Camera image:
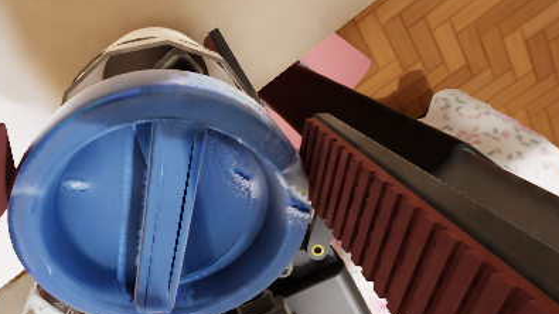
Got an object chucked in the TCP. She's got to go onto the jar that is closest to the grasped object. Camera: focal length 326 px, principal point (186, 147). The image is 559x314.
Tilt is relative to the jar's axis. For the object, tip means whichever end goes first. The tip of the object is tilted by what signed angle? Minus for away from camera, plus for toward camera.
+3°
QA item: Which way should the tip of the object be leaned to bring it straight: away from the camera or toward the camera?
The tip should be leaned 3° away from the camera.
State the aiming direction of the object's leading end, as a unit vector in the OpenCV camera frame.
[-0.09, -0.47, 0.88]
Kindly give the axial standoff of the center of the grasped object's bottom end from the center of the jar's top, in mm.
17.9
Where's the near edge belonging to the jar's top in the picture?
(155, 39)
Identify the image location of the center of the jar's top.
(161, 148)
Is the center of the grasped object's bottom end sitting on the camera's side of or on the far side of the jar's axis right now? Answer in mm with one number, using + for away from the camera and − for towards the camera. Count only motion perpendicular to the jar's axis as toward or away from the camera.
9.6
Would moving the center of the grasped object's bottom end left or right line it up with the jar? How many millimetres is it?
0.2 mm left
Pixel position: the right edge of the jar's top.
(263, 143)
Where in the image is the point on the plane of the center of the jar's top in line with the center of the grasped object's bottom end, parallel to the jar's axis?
(163, 171)
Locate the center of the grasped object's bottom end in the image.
(164, 197)
